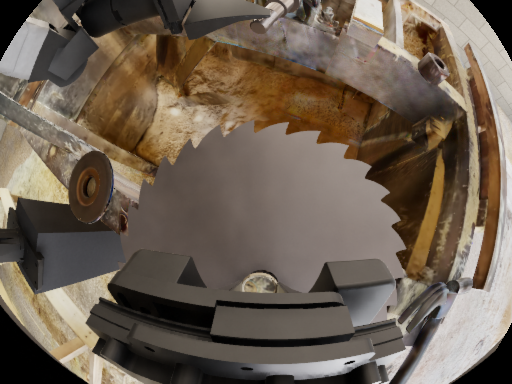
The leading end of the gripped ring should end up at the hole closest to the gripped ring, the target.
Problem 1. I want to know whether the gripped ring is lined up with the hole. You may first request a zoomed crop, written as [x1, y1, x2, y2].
[210, 240, 310, 340]
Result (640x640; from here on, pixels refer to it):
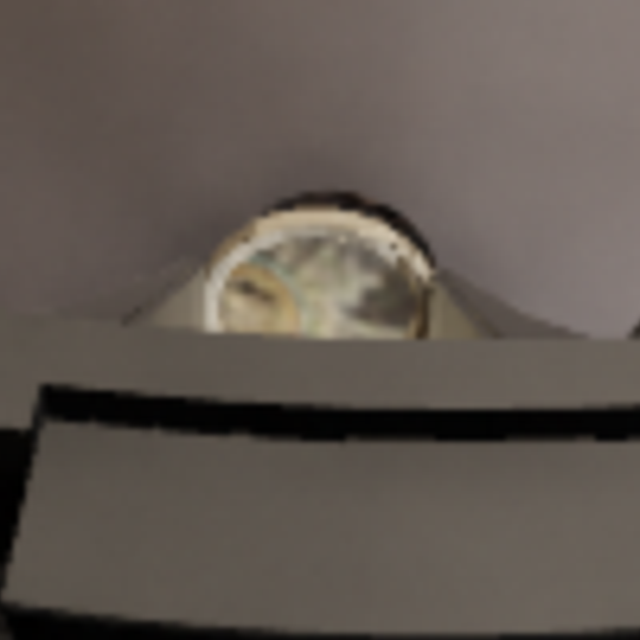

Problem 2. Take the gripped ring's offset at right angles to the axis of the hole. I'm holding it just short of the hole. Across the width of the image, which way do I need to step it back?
To the right.

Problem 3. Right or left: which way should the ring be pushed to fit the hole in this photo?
It should be pushed to the right.

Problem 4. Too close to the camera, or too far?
Too close.

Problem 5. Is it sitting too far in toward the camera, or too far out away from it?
Too far in toward the camera

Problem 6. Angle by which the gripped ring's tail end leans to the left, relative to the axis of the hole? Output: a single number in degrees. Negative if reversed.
1.4

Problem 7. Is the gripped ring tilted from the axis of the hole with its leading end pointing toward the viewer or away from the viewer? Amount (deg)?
19.1° toward

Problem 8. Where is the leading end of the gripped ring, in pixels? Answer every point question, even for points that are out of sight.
x=317, y=301

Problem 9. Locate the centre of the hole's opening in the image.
x=329, y=293

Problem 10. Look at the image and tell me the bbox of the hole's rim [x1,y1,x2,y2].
[219, 191, 439, 390]

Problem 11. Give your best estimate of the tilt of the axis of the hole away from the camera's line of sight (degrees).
19.8

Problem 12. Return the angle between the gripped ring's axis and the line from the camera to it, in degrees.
39.3

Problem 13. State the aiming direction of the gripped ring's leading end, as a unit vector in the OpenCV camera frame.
[0.05, -0.20, 0.98]

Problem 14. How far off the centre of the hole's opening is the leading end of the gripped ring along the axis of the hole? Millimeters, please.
Hard to tell from this far: about 10 to 29 mm. A closer look would settle it.

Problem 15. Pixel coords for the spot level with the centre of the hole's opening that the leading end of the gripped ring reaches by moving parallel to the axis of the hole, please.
x=318, y=272
